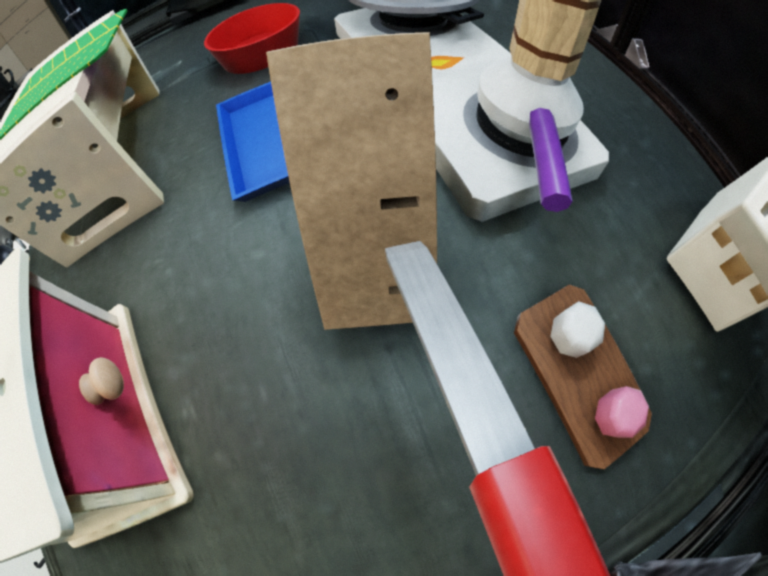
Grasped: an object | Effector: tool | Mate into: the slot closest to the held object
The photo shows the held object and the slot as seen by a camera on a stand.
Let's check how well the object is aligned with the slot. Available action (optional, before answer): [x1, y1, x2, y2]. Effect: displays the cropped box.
[320, 160, 560, 400]
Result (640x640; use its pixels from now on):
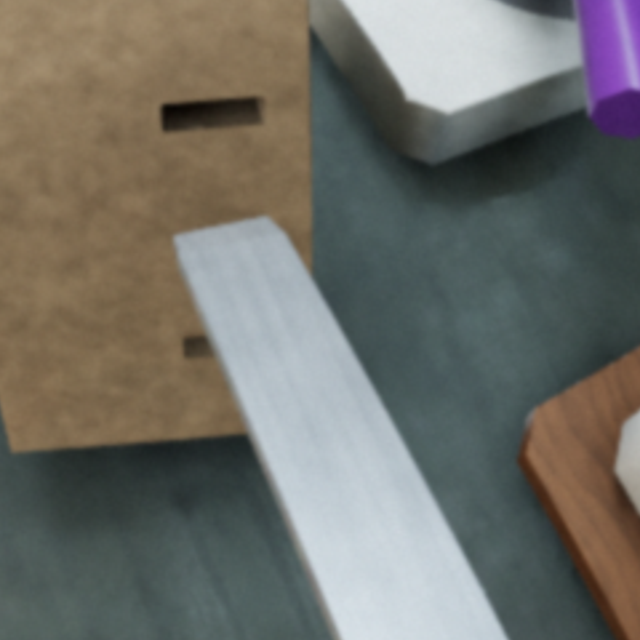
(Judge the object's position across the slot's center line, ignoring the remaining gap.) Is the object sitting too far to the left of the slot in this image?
Yes
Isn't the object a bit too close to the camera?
No
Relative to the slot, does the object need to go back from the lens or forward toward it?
Forward toward the lens, 1.6 mm.
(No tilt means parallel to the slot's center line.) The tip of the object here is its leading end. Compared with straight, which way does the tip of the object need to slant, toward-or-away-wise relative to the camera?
Away from the camera
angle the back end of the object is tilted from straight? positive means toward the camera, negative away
-9°
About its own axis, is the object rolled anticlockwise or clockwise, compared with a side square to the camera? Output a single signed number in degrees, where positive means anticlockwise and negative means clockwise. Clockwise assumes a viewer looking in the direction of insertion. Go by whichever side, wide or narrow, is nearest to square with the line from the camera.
-19
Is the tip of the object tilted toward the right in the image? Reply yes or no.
no
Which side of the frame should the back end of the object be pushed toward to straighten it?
Left
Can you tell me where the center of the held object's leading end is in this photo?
(220, 227)
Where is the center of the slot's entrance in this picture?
(213, 114)
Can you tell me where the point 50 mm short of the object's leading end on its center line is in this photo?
(377, 546)
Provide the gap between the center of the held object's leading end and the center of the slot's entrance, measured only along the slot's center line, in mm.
32.3 mm
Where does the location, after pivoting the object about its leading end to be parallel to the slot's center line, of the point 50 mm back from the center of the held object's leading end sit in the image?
(264, 522)
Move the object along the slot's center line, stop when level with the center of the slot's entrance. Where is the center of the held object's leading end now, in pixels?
(204, 125)
